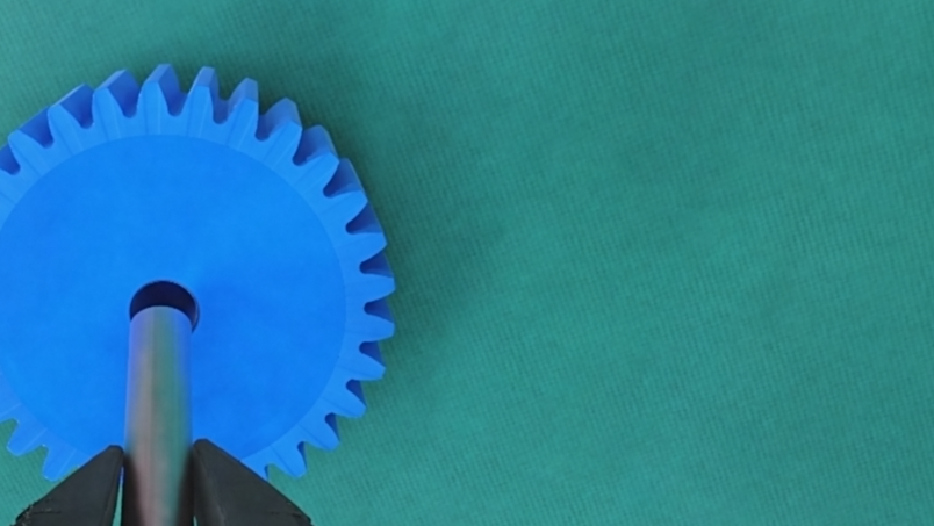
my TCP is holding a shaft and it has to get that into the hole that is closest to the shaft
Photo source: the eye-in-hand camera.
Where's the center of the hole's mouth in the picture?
(164, 312)

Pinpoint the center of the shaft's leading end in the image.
(160, 326)

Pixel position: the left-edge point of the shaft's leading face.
(130, 322)

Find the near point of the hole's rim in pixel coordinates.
(171, 282)

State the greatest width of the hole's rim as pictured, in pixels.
66

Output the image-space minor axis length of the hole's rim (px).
61

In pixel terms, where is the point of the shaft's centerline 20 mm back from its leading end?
(159, 406)

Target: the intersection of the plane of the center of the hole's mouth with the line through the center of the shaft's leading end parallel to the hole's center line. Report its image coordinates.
(166, 302)

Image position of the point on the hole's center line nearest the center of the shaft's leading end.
(158, 336)

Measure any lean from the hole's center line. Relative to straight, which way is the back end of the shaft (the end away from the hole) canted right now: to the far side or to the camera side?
Far side

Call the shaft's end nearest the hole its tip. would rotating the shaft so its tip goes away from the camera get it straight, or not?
yes

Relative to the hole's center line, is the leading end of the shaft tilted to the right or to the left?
Left

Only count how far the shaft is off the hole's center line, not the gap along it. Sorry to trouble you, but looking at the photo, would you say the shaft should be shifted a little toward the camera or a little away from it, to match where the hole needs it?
away

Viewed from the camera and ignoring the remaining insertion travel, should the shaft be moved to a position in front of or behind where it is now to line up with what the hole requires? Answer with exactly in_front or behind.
behind
